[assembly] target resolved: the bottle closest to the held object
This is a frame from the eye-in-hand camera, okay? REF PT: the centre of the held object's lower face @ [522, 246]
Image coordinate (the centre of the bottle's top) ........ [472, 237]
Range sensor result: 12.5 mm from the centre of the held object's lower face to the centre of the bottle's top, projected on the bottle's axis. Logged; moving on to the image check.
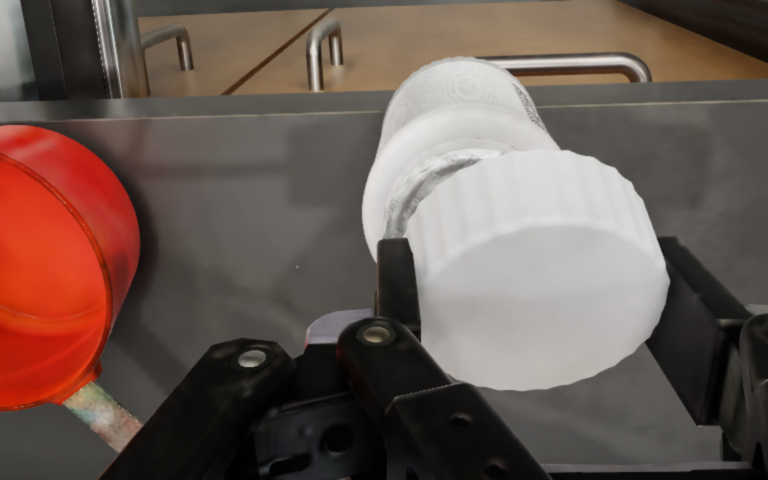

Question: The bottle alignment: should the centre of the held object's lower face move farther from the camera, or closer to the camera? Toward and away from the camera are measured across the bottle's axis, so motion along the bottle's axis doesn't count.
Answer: Farther

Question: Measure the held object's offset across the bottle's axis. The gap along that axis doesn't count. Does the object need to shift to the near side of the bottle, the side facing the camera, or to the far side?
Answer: far

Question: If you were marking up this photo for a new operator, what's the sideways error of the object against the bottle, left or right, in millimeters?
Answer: Right, 10.2 mm

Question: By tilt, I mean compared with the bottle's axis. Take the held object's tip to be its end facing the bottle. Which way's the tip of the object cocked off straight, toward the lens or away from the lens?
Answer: Toward

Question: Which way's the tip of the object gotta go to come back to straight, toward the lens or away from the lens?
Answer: Away
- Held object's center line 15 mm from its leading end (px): [535, 299]
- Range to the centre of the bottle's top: 18.3 cm
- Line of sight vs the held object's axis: 45 degrees
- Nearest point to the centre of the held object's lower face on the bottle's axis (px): [475, 258]
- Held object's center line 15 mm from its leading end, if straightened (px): [530, 275]
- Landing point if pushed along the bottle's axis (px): [517, 225]
